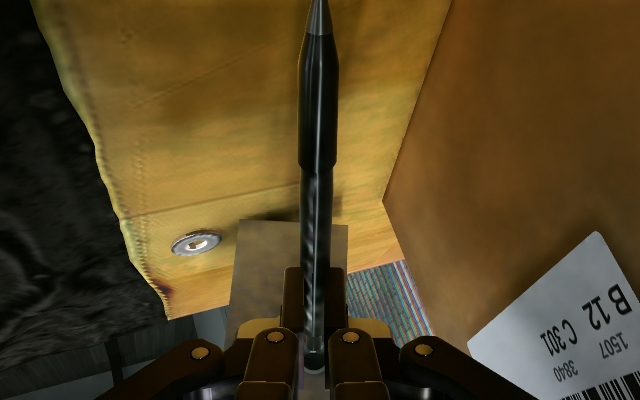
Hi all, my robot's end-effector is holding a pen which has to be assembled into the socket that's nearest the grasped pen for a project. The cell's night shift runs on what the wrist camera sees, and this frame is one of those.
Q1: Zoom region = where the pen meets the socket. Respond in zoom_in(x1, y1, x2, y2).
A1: zoom_in(260, 280, 360, 380)
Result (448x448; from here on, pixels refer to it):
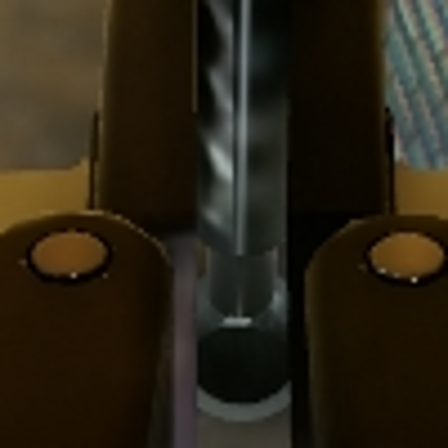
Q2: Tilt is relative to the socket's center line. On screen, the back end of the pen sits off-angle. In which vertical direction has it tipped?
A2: Up
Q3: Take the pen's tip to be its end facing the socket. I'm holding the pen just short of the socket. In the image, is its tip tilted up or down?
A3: Down
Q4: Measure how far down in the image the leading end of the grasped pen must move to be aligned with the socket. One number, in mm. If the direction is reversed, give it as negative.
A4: 4
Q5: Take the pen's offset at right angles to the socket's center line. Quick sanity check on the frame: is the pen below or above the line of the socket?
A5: Above
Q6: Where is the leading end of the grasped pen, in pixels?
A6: (240, 288)
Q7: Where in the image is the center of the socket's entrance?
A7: (241, 342)
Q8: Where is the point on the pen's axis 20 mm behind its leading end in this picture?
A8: (243, 157)
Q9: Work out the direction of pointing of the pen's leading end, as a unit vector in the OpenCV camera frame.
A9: [-0.02, 0.72, 0.70]
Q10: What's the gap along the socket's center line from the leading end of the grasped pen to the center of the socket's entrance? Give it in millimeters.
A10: Unclear from nearly end-on: roughly 0 to 11 mm. A side view would help.
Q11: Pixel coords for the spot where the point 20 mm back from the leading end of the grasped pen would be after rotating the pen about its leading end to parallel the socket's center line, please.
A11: (244, 238)
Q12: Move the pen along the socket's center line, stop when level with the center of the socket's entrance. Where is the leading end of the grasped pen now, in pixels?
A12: (240, 294)
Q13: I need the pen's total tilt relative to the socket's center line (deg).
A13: 20
